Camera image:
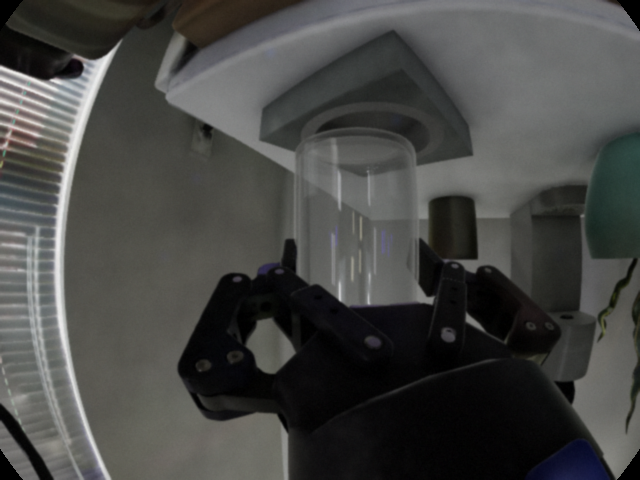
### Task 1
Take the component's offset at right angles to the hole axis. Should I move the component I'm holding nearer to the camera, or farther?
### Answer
I should move it farther.
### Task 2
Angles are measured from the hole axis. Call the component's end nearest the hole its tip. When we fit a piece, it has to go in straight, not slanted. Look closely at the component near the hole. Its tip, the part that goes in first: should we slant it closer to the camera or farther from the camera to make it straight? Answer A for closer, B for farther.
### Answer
B
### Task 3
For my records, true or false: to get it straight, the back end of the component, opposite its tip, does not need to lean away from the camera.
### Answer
True
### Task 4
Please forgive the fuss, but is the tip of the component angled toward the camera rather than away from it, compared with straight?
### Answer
Yes
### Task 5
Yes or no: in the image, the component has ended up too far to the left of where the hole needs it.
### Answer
Yes
